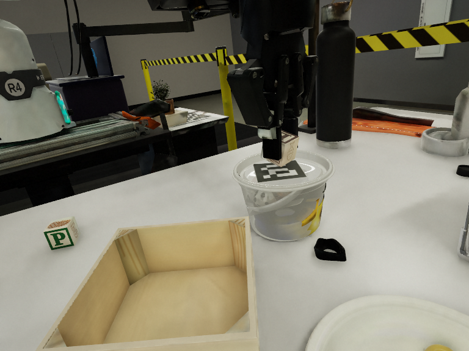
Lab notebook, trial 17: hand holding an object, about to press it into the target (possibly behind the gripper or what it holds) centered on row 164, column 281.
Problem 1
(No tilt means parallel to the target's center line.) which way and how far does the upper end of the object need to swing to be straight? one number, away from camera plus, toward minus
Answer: +8°
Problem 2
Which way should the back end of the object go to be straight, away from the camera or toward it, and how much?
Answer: Away from the camera, 8 degrees.
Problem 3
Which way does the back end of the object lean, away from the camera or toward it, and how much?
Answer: Toward the camera, 8 degrees.
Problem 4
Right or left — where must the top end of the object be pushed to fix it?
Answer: It must be pushed to the left.
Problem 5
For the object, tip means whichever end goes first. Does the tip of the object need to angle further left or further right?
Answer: Further right
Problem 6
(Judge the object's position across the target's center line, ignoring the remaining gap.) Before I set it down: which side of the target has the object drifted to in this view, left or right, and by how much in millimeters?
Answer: Left, 4 millimeters
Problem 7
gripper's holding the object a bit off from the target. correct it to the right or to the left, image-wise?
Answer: to the right
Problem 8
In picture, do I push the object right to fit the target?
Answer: Yes
